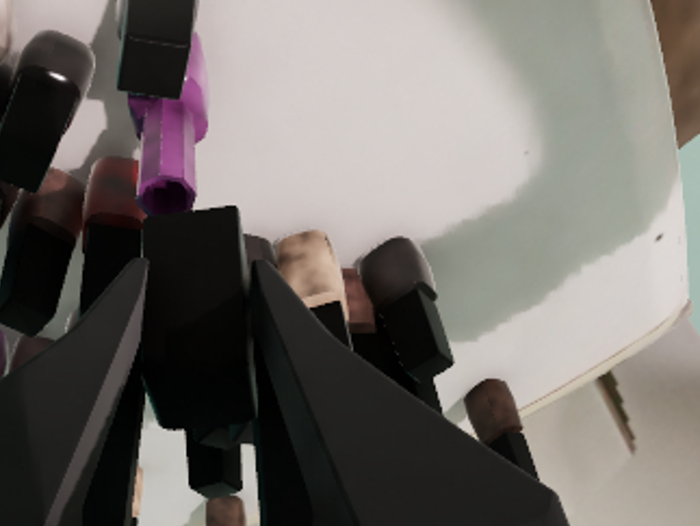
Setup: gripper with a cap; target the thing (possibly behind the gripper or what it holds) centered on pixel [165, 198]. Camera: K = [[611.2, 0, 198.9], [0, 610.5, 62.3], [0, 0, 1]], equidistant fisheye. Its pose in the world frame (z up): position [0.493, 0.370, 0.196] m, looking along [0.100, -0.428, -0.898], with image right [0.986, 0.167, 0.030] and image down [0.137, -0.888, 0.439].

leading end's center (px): [197, 248]
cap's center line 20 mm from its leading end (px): [199, 316]
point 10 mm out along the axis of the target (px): [165, 225]
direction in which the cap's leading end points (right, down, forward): [-0.02, -0.36, 0.93]
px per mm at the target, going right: 4.1
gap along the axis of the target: 24.8 mm
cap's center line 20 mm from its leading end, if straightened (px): [200, 322]
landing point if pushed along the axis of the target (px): [194, 177]
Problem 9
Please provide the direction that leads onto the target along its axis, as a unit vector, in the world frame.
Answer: [0.00, 0.00, -1.00]
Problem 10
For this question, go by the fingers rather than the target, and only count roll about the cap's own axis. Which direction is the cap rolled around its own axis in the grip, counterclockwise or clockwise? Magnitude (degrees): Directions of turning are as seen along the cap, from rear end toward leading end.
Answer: 10° counterclockwise
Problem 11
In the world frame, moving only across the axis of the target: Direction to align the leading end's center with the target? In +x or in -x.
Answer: -x
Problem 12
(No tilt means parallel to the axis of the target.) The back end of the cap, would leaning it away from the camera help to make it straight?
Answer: Yes
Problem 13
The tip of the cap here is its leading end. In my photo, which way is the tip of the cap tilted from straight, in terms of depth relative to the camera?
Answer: Away from the camera
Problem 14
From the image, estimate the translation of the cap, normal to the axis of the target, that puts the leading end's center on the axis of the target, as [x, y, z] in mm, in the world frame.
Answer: [-5.9, -7.5, 0.0]
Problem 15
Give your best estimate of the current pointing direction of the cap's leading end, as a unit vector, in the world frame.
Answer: [0.02, -0.08, -1.00]
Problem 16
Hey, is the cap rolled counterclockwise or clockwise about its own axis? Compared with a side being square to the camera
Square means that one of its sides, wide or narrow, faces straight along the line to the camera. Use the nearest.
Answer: counterclockwise
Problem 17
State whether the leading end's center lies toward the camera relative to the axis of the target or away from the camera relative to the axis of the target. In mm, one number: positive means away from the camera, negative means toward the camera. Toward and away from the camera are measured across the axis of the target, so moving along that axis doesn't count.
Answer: -6.5
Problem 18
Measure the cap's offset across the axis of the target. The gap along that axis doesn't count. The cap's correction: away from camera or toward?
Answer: Away from the camera.
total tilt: 5°
